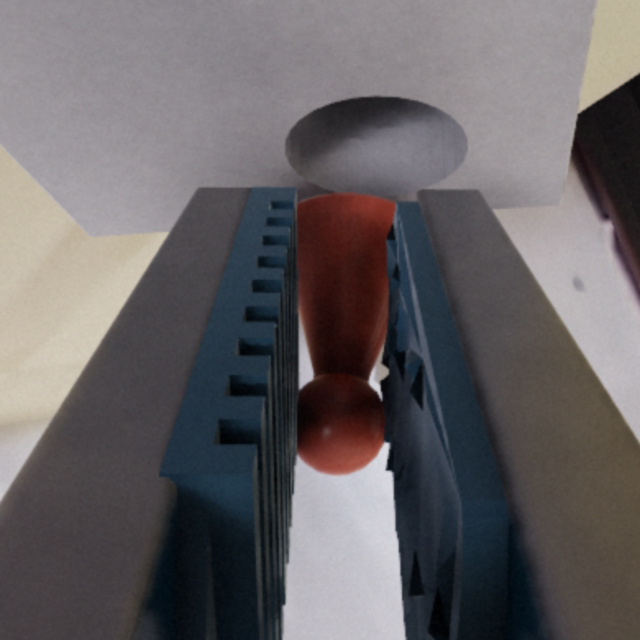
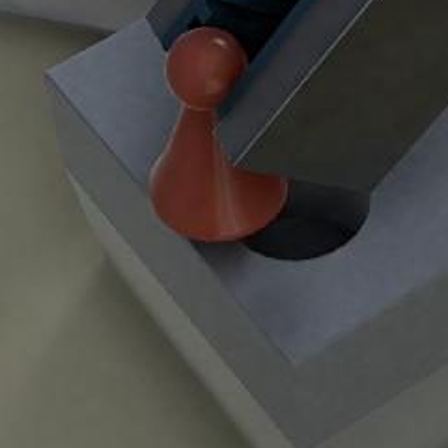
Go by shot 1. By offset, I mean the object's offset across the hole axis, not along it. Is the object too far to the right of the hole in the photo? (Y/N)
N
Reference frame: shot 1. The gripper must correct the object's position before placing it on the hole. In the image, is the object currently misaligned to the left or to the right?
To the left
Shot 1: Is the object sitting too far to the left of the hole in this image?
Yes
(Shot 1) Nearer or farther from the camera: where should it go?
nearer
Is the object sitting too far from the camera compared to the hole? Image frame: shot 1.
Yes
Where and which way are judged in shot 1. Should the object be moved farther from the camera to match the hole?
No
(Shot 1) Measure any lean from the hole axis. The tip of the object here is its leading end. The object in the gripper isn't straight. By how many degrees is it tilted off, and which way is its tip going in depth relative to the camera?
3°, tip away from the camera
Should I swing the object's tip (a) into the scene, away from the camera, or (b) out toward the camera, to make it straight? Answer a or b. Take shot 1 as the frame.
b
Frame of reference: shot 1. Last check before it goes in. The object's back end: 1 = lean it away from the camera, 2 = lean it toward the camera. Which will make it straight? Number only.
1
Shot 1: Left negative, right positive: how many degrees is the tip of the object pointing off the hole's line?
4°
